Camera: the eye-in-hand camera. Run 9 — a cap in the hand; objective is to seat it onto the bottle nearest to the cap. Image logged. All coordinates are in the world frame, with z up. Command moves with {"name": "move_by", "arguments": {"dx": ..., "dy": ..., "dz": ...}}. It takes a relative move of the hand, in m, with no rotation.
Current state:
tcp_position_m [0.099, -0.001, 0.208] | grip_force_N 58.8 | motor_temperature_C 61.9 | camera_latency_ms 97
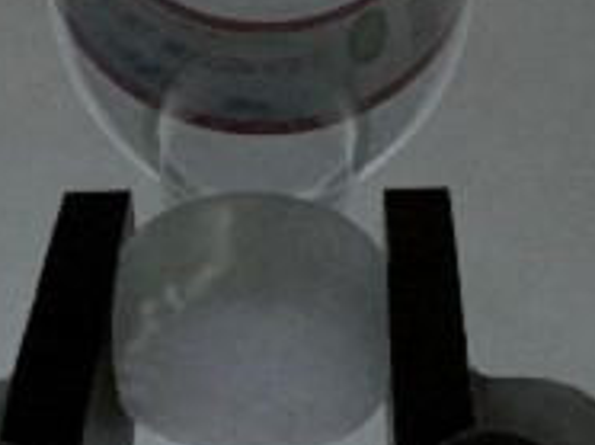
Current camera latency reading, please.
97 ms

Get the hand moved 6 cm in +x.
{"name": "move_by", "arguments": {"dx": 0.060, "dy": 0.000, "dz": 0.000}}
